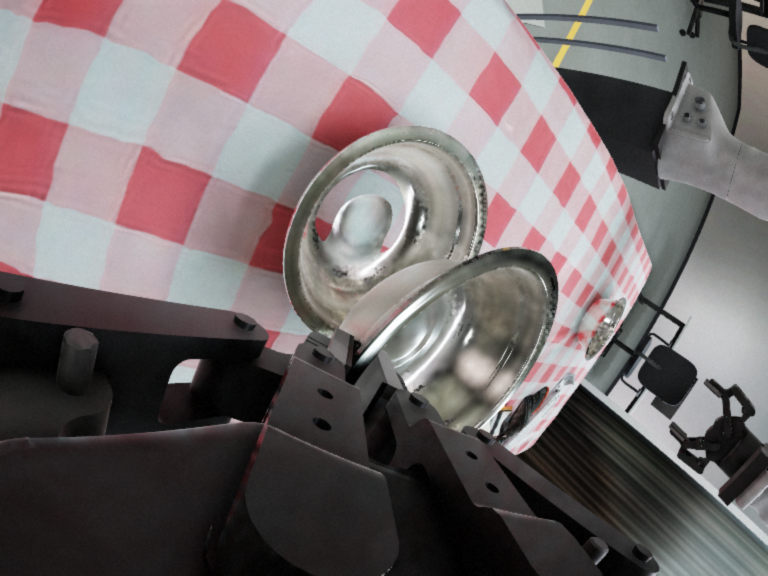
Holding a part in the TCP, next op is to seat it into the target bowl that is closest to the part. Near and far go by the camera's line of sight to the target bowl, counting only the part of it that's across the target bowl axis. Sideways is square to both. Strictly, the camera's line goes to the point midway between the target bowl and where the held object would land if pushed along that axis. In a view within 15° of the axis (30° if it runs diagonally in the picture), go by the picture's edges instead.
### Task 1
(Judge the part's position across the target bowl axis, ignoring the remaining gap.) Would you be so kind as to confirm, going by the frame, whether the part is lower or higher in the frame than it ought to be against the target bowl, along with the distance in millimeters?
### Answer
Lower, 33.1 mm

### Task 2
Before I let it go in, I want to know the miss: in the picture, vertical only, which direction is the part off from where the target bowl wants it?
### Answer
Down

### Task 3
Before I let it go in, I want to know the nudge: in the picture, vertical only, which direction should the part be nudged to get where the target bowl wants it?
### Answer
Up
